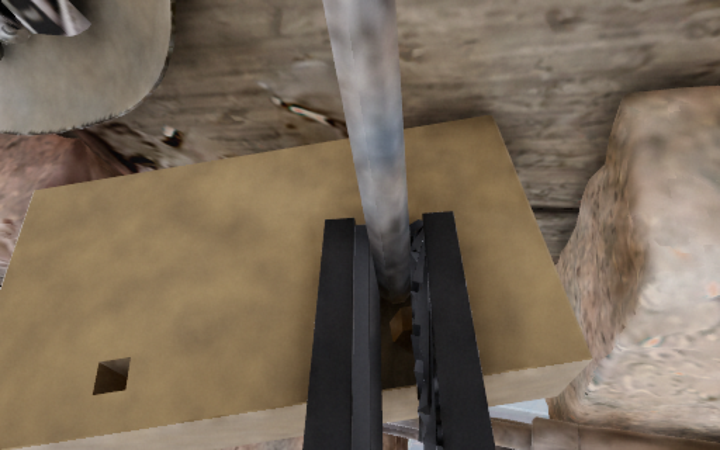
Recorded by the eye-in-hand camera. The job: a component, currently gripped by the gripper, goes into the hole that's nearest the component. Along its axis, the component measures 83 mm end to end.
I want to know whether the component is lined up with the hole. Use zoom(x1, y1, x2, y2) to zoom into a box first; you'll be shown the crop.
zoom(310, 200, 510, 400)
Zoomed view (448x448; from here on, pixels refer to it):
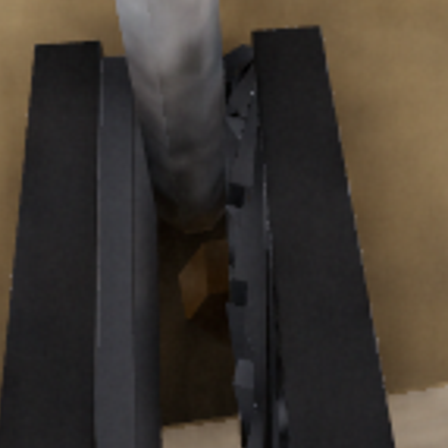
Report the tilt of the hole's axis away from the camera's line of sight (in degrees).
21°
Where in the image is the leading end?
[192, 202]
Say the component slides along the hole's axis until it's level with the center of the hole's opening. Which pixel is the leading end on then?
[194, 218]
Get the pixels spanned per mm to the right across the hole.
8.9
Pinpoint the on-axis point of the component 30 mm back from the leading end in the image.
[173, 52]
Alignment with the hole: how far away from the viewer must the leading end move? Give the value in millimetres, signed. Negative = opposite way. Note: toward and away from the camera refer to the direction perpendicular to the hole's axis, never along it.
-9
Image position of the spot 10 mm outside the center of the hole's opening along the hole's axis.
[233, 252]
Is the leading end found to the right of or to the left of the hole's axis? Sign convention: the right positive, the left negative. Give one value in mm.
-4
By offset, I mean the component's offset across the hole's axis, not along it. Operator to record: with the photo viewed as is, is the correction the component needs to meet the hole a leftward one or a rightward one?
Rightward
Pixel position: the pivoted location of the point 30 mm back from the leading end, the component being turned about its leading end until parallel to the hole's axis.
[178, 56]
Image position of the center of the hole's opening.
[234, 287]
